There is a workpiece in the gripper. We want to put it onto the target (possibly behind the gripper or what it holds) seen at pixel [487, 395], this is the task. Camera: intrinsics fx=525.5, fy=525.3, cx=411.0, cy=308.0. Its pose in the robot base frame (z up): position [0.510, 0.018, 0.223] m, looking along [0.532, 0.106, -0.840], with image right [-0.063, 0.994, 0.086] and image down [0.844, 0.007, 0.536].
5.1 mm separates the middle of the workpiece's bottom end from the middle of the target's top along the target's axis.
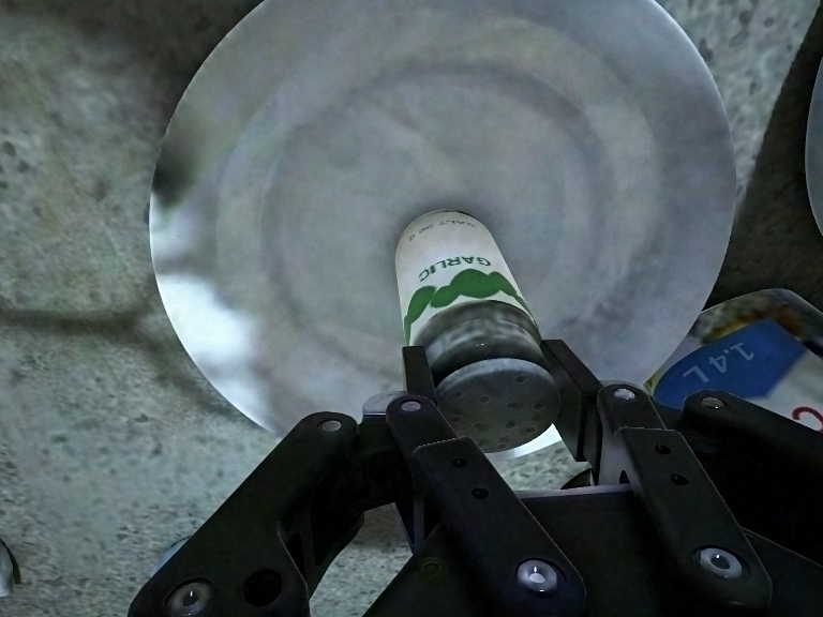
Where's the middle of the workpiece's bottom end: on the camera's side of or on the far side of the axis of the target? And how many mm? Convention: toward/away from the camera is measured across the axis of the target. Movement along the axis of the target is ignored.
2 mm to the camera's side
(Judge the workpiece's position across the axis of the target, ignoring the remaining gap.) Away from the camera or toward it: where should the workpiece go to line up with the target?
Away from it
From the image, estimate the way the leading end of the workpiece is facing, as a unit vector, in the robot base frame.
[-0.14, -0.01, -0.99]
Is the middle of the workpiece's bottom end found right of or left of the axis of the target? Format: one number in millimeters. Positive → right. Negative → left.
1
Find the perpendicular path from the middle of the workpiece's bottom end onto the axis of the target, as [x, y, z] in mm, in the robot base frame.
[2.0, 0.2, 0.0]
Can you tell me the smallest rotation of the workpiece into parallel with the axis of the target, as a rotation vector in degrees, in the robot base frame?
[0, -8, 0]
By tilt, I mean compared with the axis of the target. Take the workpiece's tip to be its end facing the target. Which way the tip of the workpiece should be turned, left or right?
It should be turned to the left.
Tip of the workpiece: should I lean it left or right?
Left.
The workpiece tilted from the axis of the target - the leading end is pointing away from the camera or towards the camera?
towards
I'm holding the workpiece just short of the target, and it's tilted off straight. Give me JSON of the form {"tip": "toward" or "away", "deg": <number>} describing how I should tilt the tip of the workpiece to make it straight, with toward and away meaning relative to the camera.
{"tip": "away", "deg": 8}
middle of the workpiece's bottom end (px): (491, 402)
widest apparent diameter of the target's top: 134 px
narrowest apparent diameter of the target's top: 97 px
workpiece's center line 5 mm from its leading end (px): (495, 415)
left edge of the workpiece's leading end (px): (428, 418)
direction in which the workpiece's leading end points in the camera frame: [-0.08, -0.65, 0.76]
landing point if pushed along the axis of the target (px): (488, 390)
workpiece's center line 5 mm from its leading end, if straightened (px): (495, 414)
